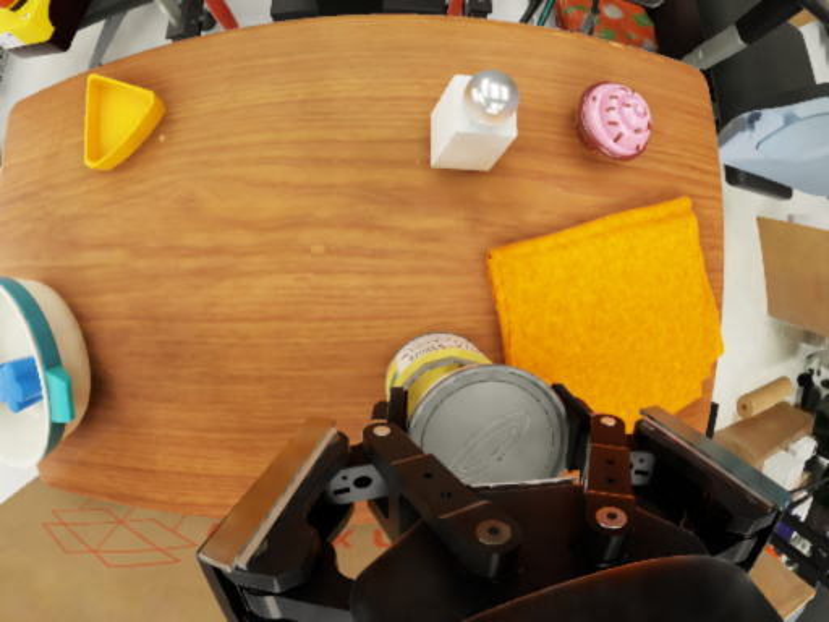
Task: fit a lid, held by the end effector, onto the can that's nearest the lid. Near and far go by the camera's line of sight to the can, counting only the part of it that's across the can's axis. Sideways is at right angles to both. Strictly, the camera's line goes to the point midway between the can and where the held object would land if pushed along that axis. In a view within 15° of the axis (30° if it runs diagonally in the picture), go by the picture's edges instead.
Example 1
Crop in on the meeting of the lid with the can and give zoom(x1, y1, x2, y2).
zoom(340, 300, 580, 540)
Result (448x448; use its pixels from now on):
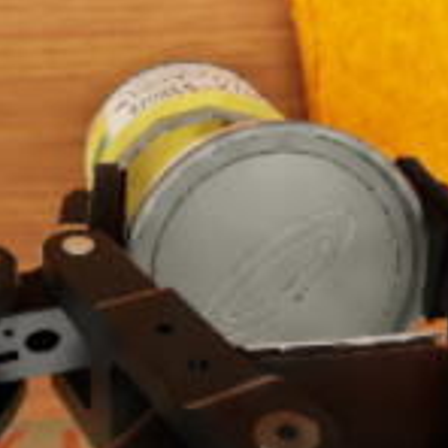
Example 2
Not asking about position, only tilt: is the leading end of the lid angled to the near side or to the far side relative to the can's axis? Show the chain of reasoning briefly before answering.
If it were straight, the lid would be seen about 30° from end-on
It's seen about 19° from end-on
Its tail end leans 30 - 19 = 11° to the near side, so its leading end points to the far side
Answer: far side
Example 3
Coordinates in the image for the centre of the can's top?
(211,216)
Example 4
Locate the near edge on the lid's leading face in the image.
(204,135)
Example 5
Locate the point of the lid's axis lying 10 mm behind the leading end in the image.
(278,275)
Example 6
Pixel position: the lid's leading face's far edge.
(327,375)
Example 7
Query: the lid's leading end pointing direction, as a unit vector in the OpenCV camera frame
[-0.01, 0.05, 1.00]
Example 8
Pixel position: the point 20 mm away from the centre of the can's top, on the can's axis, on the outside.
(225,249)
